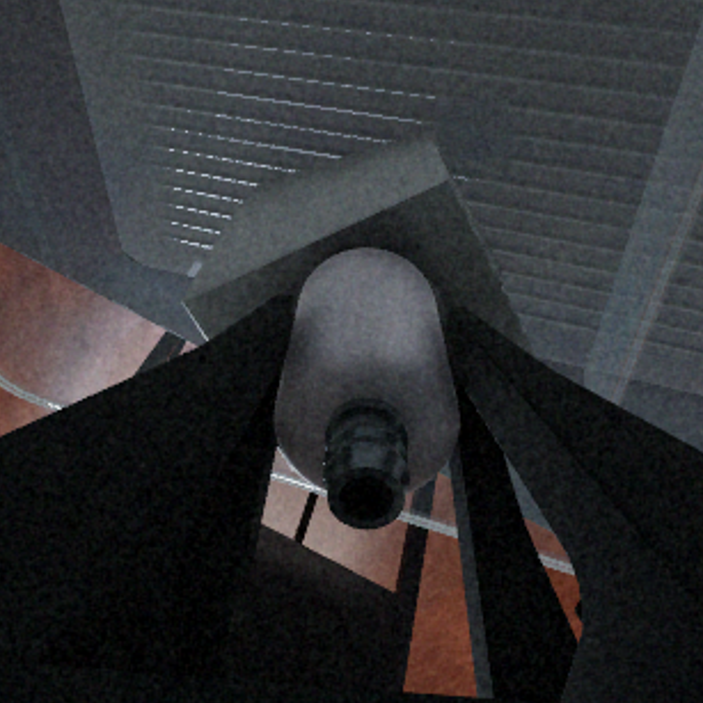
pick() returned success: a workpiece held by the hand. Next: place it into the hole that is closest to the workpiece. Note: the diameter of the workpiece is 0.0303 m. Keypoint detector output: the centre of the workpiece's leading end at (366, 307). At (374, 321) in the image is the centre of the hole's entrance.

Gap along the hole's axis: 1.2 mm
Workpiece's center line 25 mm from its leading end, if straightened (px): (367, 381)
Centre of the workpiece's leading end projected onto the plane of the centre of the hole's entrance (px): (366, 304)
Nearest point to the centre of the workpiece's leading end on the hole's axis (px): (374, 324)

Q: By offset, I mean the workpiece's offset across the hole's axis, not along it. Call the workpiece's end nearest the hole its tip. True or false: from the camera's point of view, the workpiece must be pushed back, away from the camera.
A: True

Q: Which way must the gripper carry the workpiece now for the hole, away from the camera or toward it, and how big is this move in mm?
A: Away from the camera, 4.4 mm.

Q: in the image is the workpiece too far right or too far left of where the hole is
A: too far left

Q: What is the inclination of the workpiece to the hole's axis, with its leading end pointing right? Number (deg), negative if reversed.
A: 0
